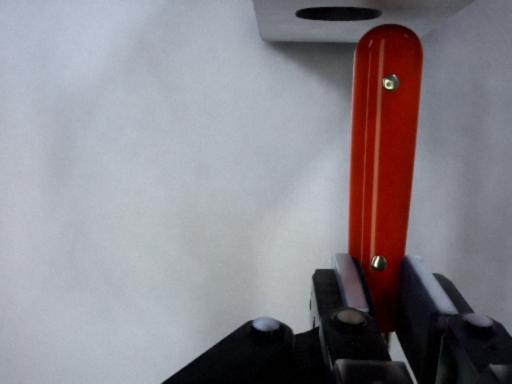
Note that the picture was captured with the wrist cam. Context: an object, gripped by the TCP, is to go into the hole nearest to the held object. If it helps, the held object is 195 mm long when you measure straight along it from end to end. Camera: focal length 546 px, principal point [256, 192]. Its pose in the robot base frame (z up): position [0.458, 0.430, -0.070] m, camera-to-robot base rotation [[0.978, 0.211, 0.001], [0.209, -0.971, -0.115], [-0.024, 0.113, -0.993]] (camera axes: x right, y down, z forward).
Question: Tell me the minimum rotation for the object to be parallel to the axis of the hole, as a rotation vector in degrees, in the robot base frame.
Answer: [0, 0, 1]

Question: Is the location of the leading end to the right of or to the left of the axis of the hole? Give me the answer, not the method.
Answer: right

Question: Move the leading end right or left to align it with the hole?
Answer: left

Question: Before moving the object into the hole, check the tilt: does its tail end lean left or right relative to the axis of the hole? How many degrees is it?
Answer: left, 1°

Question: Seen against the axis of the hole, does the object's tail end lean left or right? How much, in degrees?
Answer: left, 1°

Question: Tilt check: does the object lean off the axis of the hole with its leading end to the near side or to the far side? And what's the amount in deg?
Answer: 0°

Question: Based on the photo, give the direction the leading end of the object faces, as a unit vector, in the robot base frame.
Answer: [-0.17, 0.99, 0.00]

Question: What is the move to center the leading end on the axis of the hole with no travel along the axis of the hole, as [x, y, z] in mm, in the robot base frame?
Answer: [-13.9, -2.6, -4.6]

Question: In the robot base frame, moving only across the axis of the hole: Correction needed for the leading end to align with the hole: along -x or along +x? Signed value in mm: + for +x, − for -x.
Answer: -14

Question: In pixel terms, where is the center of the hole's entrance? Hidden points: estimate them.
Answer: [338, 14]

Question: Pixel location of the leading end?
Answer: [390, 24]

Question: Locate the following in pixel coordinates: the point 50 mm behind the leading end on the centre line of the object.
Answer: [378, 200]

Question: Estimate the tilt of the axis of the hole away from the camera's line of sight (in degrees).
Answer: 78°

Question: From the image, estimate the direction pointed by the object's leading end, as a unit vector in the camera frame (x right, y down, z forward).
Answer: [0.04, -0.99, -0.12]

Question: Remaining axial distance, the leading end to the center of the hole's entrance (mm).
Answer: 3 mm

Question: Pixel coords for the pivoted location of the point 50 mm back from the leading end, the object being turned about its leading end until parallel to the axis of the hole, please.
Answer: [381, 200]

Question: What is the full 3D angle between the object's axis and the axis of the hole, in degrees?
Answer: 1°
